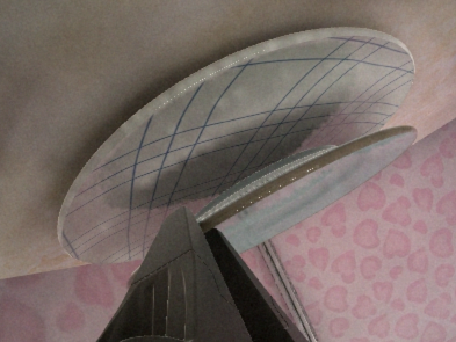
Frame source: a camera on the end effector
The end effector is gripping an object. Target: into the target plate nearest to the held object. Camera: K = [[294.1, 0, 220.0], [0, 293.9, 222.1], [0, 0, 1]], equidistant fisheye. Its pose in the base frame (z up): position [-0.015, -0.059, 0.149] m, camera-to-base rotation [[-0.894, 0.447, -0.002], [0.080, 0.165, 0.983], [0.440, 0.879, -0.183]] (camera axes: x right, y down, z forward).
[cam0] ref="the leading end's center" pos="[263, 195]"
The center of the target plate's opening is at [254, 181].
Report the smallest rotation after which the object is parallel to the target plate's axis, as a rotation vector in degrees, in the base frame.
[0, 1, 0]
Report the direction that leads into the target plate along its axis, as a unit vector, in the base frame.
[0.00, 0.00, -1.00]
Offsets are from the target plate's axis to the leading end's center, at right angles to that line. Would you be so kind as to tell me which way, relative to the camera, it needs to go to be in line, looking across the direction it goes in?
Toward the camera
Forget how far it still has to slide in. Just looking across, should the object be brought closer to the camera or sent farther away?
closer
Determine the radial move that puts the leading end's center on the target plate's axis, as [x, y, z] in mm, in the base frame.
[3.9, -16.8, 0.0]
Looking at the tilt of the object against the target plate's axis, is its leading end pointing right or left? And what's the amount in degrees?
left, 0.5°
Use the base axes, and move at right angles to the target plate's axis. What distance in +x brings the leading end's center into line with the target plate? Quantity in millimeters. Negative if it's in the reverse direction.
3.9
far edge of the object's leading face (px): [270, 207]
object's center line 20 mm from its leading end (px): [277, 219]
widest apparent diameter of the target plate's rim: 383 px
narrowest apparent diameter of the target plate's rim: 136 px
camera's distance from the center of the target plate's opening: 19.8 cm
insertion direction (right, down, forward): [-0.44, -0.88, 0.18]
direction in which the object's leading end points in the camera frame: [-0.45, -0.87, 0.19]
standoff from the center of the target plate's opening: 7.7 mm
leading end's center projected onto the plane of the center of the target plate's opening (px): [258, 186]
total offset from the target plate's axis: 17.3 mm
